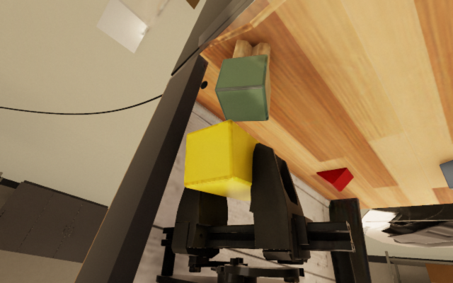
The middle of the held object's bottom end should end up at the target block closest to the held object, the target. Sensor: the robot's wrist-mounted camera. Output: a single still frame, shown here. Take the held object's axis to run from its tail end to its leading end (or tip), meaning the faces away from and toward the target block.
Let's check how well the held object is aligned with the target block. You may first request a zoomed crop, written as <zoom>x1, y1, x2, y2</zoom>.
<zoom>170, 50, 340, 220</zoom>
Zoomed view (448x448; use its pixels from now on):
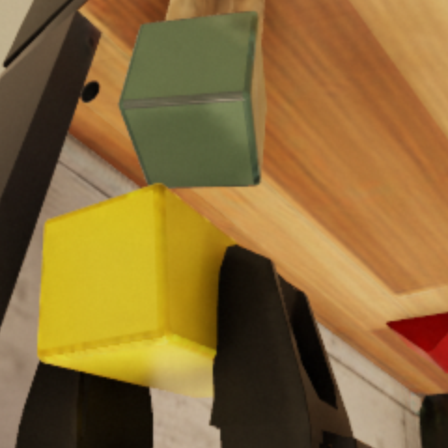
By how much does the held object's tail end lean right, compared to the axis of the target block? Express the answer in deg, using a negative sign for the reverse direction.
+11
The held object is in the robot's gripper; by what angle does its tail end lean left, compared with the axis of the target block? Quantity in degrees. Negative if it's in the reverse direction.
-11
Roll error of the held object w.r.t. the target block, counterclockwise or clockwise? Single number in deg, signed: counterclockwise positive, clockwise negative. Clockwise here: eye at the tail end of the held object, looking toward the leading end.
+19
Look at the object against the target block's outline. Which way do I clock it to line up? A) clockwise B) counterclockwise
A
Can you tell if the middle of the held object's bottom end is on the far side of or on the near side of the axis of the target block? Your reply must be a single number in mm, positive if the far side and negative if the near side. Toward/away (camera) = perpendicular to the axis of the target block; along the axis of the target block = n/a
+12.2
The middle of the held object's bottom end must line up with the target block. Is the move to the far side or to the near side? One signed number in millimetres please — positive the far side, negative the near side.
-12.2
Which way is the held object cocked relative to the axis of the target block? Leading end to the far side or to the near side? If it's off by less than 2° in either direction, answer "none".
near side
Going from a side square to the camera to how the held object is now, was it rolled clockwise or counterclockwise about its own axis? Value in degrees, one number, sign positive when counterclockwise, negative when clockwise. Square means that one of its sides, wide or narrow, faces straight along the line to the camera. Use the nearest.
+29
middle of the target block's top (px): (191, 149)
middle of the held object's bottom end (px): (179, 250)
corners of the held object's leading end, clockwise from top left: (41, 217), (161, 176), (284, 276), (190, 295)
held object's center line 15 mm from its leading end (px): (181, 313)
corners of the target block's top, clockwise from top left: (114, 103), (251, 95), (260, 189), (145, 190)
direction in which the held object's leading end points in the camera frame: [-0.01, -0.91, 0.41]
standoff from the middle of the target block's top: 20.2 mm
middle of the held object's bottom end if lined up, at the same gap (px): (179, 219)
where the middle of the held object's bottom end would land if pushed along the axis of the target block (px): (190, 182)
